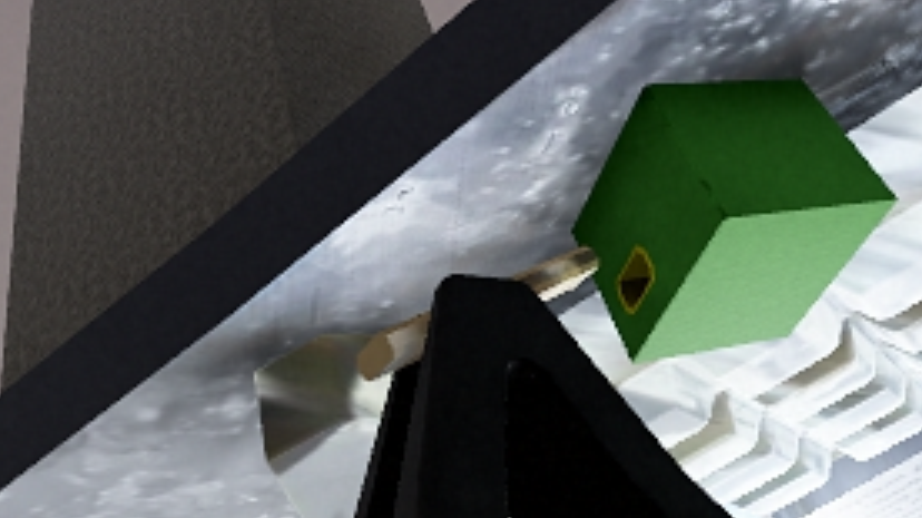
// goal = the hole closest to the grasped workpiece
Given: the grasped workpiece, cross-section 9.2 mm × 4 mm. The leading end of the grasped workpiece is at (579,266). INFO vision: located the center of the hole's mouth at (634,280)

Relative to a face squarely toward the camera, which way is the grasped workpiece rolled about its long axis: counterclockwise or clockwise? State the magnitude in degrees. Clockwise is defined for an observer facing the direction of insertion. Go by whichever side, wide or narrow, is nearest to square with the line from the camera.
Unclear from this view: somewhere between 9 degrees clockwise and 19 degrees counterclockwise. A closer look or another angle would help.
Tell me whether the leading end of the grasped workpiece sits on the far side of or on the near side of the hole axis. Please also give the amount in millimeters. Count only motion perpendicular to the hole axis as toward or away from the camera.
near side, 5.7 mm
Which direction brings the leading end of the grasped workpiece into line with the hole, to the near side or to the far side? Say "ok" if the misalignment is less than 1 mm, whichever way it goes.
far side
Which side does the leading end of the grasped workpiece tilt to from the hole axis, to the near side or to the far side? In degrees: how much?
far side, 20 degrees
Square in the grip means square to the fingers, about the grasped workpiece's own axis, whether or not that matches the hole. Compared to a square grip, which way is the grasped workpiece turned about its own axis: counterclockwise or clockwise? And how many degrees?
Hard to tell from this view: somewhere between 17 degrees clockwise and 11 degrees counterclockwise. A closer look or another angle would help.
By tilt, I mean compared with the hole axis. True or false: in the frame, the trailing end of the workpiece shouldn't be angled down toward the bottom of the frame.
True
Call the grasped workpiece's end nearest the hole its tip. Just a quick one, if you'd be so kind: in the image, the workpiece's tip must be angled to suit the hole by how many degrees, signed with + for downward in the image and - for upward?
+11°
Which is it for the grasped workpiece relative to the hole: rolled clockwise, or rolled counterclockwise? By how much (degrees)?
Can't tell exactly from this view: probably between 15 degrees clockwise and 13 degrees counterclockwise. A closer look or another angle would help.
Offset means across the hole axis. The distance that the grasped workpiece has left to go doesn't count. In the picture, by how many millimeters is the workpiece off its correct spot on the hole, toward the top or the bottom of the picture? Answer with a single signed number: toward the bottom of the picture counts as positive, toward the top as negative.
-3.4 mm
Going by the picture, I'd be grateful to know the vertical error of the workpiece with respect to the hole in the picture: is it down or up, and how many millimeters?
Up, 3.4 mm
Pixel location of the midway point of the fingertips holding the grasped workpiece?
(465,299)
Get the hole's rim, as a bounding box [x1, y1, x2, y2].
[619, 252, 650, 308]
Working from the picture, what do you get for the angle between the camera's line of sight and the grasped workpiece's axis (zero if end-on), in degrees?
43 degrees
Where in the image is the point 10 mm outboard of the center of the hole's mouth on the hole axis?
(585,287)
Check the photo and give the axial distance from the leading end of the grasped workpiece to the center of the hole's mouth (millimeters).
13.6 mm
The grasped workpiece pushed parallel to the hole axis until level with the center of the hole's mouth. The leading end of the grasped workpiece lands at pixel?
(648,258)
